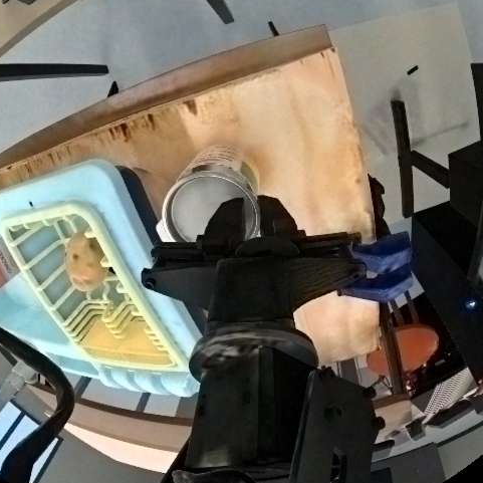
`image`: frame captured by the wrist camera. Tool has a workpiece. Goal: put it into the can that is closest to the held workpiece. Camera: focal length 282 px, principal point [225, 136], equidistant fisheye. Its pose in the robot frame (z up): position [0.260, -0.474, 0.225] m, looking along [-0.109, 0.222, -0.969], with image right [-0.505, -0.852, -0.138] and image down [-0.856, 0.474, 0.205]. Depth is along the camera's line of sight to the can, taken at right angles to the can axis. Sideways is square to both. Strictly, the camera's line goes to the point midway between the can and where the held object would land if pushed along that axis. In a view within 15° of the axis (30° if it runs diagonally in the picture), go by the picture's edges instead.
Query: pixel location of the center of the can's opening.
[213, 204]
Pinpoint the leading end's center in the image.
[211, 214]
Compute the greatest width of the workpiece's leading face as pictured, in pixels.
84
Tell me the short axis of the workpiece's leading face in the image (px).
75
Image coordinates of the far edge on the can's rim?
[200, 236]
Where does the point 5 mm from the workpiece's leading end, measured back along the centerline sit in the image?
[210, 217]
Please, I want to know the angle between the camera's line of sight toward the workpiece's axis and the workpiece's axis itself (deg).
23.8
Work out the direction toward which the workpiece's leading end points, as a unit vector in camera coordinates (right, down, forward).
[0.08, -0.12, 0.99]
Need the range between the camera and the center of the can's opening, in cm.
19.4 cm
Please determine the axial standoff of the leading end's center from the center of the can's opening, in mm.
12.0
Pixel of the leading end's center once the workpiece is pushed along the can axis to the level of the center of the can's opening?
[215, 206]
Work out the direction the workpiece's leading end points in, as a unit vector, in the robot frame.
[-0.05, 0.09, -0.99]
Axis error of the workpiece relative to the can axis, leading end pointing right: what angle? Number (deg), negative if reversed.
-1.1
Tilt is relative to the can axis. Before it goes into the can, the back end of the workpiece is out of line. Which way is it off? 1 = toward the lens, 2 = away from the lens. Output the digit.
1
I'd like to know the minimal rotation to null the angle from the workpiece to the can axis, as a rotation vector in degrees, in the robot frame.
[-5, -3, 0]
